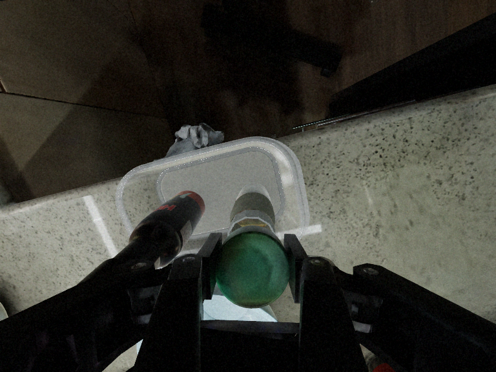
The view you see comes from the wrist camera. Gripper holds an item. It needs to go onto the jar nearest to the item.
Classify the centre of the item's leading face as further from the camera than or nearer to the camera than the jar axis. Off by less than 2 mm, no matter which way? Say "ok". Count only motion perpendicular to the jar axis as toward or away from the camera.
ok
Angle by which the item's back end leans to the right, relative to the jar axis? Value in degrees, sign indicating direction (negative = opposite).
0
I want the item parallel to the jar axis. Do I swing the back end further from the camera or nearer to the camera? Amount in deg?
further, 15°
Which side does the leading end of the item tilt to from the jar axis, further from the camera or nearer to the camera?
further
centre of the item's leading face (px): [251, 258]
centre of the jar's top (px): [251, 238]
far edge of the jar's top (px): [250, 260]
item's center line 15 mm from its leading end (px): [251, 269]
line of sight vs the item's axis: 20°
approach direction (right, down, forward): [0.04, -0.26, 0.96]
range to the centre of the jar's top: 15.0 cm
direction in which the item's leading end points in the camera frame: [0.03, 0.00, 1.00]
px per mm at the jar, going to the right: 1.3
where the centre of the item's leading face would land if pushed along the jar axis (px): [252, 237]
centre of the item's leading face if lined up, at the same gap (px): [250, 260]
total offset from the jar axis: 1.5 mm
